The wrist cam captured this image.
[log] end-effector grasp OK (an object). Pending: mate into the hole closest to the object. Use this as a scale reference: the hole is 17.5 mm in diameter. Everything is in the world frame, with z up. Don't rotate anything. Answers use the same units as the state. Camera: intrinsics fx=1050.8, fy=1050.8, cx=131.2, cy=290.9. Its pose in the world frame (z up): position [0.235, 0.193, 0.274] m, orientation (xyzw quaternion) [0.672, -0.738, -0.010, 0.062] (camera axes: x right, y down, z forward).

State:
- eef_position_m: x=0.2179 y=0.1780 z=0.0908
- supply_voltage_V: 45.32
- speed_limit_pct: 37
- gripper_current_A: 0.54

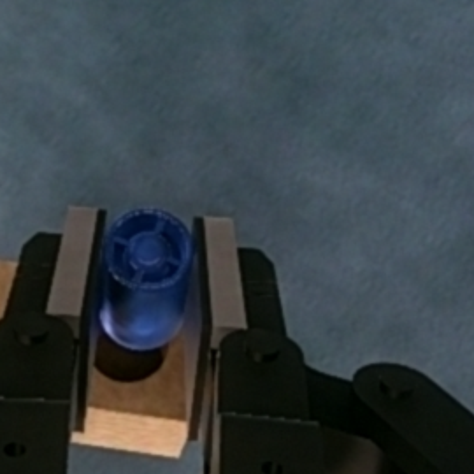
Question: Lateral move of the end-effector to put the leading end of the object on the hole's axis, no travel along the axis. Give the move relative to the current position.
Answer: x=-0.0009 y=0.0025 z=0.0004
